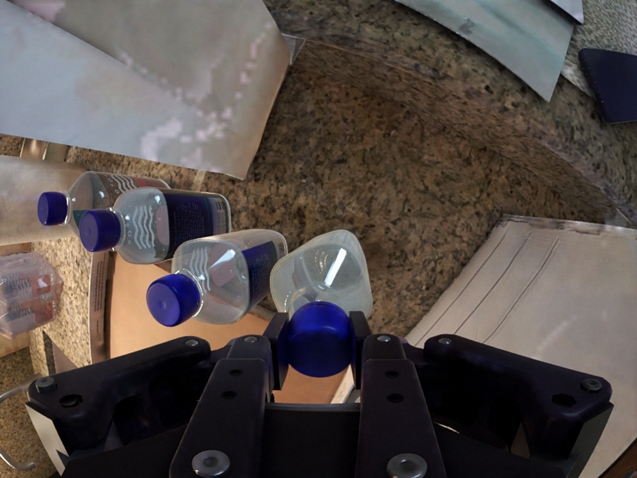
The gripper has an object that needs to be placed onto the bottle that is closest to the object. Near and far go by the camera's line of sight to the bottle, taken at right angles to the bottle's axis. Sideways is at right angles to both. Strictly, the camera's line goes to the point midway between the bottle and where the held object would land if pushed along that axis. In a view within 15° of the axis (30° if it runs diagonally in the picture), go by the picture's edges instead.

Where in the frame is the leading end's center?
(320, 325)

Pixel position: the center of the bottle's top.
(307, 322)

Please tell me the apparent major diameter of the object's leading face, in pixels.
60 px

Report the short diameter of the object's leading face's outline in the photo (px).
49 px

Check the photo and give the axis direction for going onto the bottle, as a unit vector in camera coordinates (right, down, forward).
[0.14, -0.10, 0.99]

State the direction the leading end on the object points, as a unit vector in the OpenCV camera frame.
[0.02, -0.30, 0.95]

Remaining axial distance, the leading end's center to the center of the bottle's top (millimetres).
5.1 mm

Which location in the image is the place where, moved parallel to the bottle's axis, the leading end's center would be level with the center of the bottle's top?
(321, 321)

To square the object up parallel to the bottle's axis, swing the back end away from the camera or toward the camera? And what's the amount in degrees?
toward, 9°

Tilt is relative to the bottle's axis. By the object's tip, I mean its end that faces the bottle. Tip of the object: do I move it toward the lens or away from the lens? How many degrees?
Away from the lens, 9°

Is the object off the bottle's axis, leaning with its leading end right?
no

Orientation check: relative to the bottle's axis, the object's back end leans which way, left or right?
right

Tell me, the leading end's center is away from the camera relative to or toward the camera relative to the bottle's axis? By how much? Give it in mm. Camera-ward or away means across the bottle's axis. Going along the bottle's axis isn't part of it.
toward, 3.1 mm
